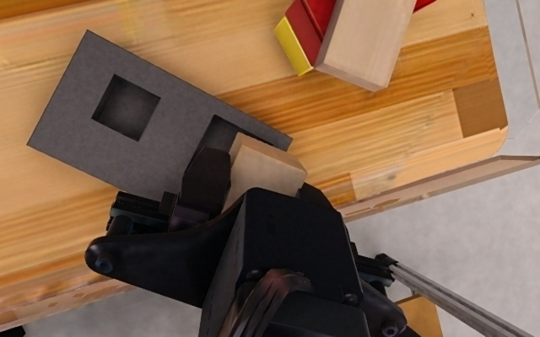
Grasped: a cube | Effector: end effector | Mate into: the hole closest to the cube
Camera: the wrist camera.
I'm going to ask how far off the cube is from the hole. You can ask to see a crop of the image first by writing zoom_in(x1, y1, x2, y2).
zoom_in(120, 70, 370, 320)
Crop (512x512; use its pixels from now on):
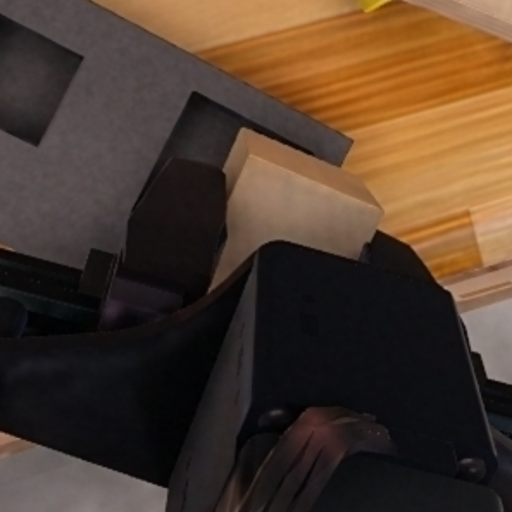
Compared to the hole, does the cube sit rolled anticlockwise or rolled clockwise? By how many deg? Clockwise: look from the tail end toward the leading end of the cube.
Anticlockwise, 4°
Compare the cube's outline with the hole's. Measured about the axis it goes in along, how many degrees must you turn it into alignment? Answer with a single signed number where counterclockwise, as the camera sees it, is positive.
-4 degrees
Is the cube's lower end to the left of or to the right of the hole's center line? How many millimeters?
Right, 10.8 mm
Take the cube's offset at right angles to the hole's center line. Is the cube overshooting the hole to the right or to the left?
right
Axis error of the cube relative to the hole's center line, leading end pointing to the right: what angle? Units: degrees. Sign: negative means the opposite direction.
4
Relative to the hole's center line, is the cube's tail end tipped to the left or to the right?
Left
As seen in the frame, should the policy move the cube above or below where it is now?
Above
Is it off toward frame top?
No
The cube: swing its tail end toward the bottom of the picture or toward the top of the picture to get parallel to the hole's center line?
Up
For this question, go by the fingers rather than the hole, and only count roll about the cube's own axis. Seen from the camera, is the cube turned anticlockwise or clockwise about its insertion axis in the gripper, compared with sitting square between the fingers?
Clockwise
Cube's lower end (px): (275, 209)
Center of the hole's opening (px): (223, 184)
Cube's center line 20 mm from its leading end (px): (283, 235)
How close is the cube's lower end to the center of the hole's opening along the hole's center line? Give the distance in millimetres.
Can't tell exactly when looking along the axis: probably 0 to 21 mm. A side view would settle it.
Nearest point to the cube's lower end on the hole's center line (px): (227, 185)
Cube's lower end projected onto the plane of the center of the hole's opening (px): (269, 207)
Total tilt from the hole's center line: 12°
